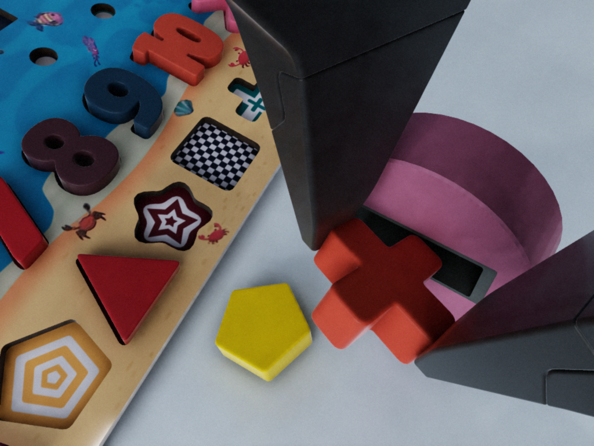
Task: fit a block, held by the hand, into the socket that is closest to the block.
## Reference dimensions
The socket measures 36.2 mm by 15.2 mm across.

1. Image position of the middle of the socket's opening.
(410, 249)
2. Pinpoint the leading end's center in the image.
(417, 260)
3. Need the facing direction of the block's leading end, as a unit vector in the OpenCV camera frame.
[0.71, -0.32, 0.63]
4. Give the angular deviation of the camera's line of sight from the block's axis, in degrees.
40
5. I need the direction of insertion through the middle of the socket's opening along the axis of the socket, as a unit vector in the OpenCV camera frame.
[0.61, -0.67, 0.42]
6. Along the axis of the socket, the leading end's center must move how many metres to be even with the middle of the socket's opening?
0.004 m
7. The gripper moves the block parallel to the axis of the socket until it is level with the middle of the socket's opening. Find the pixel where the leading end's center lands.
(424, 250)
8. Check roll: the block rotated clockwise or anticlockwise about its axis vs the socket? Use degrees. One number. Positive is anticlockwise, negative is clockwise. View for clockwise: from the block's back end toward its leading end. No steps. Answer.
-15
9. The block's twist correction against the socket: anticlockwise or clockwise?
The twist correction is anticlockwise.
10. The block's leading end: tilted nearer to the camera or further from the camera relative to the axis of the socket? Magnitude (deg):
21 deg further
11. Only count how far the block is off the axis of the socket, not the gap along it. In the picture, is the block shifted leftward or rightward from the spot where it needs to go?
It's shifted rightward.
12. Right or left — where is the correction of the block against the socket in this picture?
Left
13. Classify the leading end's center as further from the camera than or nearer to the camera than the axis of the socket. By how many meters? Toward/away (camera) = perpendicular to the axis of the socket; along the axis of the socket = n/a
0.003 m nearer
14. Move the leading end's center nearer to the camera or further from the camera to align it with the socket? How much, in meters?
0.003 m further
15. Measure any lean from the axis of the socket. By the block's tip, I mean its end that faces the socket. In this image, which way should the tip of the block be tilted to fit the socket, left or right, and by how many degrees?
Left, 12 degrees
